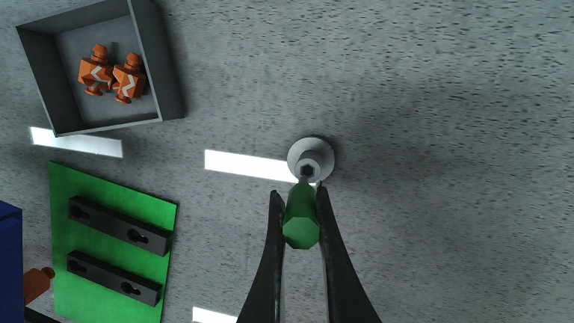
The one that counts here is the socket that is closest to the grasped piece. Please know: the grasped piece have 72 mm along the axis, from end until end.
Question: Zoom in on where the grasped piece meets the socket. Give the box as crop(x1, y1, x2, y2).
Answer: crop(260, 130, 360, 230)
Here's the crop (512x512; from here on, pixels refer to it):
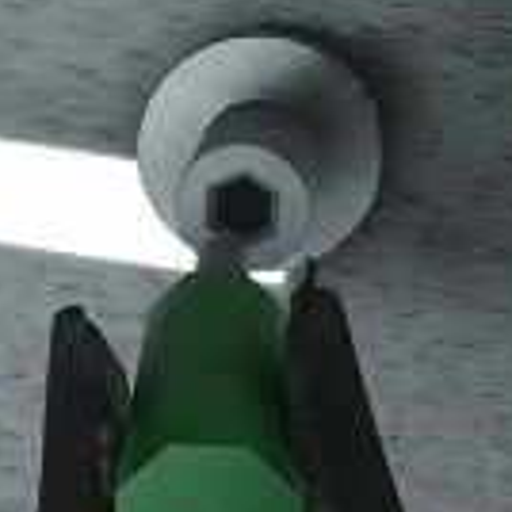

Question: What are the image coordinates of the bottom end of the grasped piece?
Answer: [221, 243]

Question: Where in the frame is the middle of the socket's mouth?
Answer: [242, 209]

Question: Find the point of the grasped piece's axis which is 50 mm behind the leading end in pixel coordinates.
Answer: [214, 407]

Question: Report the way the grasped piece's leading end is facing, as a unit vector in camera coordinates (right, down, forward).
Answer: [0.08, -0.27, 0.96]

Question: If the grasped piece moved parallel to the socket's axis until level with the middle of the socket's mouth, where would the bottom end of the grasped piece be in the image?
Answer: [235, 198]

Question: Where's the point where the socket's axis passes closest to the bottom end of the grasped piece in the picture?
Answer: [229, 256]

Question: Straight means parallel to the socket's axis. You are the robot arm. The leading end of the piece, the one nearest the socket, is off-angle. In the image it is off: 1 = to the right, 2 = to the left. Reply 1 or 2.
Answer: 2

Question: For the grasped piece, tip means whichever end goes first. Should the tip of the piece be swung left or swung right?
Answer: It should be swung right.

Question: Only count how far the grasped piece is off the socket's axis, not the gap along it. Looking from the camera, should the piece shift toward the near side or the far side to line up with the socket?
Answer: Far side

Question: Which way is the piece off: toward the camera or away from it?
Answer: Toward the camera, 1.5 mm.
